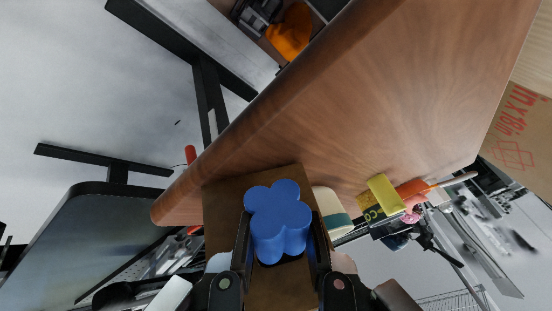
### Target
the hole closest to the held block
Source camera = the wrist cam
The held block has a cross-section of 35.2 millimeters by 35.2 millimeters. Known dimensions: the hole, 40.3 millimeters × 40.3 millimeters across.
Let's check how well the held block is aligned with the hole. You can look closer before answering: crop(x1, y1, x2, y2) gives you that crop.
crop(190, 160, 320, 290)
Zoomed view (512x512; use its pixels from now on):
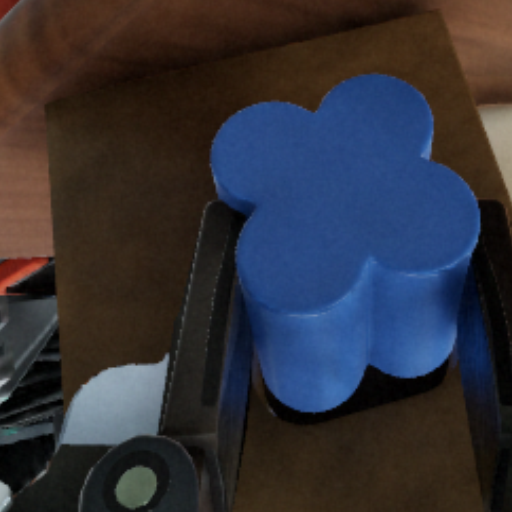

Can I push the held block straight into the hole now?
Not yet. Swing the held block's rear end 12.7° down in the image, pivoting on its leading end. Turn it 4.4° clockwise, as seen from its rear end. Shift the held block 1.9 mm up in the image. Then push it straight in.

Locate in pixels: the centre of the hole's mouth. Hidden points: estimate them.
x=343, y=293

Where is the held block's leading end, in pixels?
x=344, y=294

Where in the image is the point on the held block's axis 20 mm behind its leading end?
x=342, y=242

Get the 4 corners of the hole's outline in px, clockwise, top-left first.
x=223, y=218, x=413, y=169, x=477, y=377, x=262, y=439

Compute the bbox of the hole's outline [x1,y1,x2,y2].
[223, 169, 477, 439]

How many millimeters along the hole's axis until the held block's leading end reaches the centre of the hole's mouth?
Unclear when looking along the axis: roughly 4 to 21 mm. A side view would settle it.

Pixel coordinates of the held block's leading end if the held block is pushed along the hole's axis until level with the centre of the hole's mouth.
x=344, y=304

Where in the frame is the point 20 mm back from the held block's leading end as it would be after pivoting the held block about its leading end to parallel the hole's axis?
x=342, y=270
